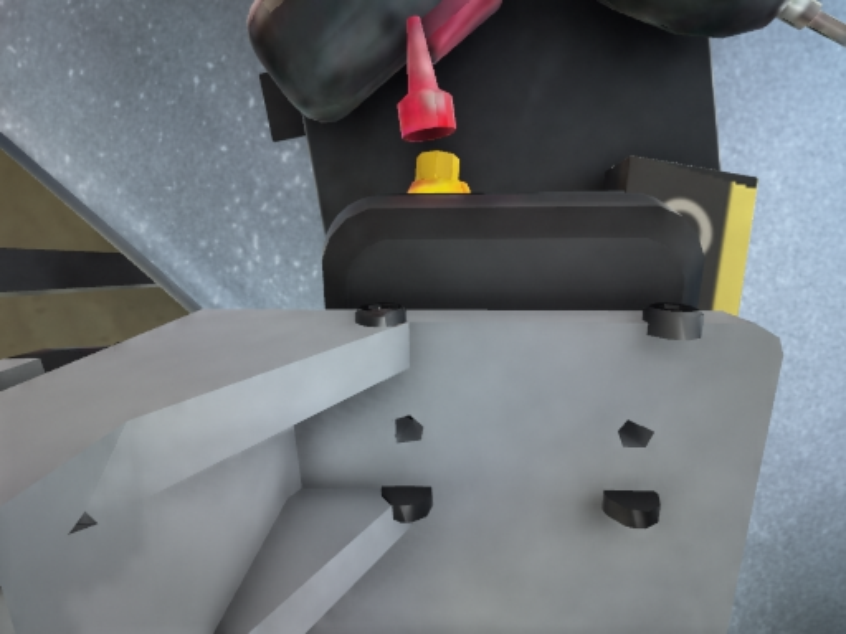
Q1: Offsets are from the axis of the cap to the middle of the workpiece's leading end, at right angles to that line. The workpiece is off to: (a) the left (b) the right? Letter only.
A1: b

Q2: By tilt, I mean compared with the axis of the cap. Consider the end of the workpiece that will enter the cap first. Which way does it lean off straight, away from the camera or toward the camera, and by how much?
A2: Away from the camera, 11°

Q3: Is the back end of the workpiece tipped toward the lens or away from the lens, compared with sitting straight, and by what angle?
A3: Toward the lens, 11°

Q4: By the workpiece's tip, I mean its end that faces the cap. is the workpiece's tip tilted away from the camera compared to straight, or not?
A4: yes

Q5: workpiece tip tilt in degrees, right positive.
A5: 10

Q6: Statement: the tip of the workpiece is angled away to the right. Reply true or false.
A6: true

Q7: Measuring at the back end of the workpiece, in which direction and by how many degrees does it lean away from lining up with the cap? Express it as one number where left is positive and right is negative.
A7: +10°
